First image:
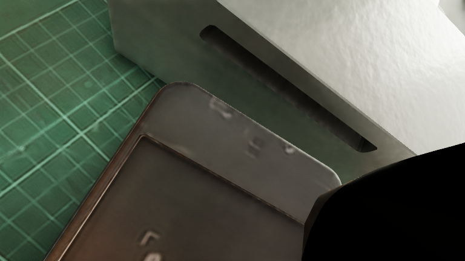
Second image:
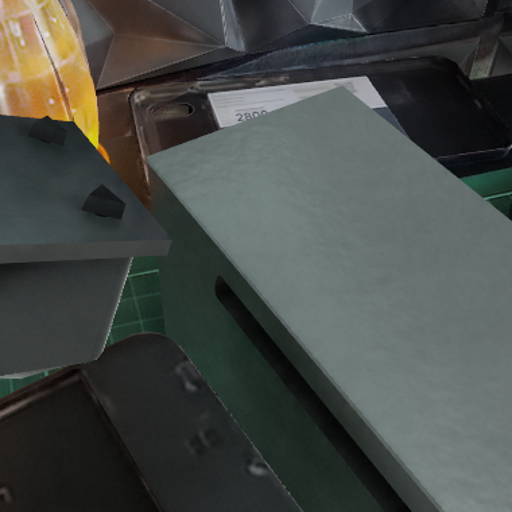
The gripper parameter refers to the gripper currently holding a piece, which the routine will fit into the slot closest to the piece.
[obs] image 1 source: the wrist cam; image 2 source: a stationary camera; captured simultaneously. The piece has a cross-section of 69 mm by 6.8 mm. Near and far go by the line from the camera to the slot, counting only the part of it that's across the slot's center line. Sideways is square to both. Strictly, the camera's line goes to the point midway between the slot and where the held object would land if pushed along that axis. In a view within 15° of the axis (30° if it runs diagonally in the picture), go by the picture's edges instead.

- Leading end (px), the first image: [265, 127]
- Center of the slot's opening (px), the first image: [295, 97]
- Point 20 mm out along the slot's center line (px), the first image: [271, 150]
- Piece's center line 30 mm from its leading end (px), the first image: [222, 214]
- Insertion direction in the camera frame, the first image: [0.45, -0.84, 0.30]
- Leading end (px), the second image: [247, 433]
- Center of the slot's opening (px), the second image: [309, 400]
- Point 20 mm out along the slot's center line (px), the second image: [222, 453]
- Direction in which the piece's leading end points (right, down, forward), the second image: [0.82, -0.39, 0.42]
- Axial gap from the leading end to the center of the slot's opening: 13 mm
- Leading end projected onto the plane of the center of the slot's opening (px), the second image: [298, 402]
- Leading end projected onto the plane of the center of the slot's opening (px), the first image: [280, 96]
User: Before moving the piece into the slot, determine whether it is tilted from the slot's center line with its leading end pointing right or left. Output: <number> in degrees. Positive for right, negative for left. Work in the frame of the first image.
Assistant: 0
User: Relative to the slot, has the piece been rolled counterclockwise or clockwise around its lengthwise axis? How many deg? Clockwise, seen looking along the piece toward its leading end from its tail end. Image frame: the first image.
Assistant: Counterclockwise, 5°
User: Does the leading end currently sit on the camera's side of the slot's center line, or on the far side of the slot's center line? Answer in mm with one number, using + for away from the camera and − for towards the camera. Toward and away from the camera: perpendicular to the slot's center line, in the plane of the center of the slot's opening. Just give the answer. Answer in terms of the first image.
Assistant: 3
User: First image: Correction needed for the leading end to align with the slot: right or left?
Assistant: Right
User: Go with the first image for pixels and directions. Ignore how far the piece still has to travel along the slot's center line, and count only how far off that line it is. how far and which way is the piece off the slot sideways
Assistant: 5 mm left
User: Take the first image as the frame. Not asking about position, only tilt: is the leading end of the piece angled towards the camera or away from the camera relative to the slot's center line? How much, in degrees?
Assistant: 0°
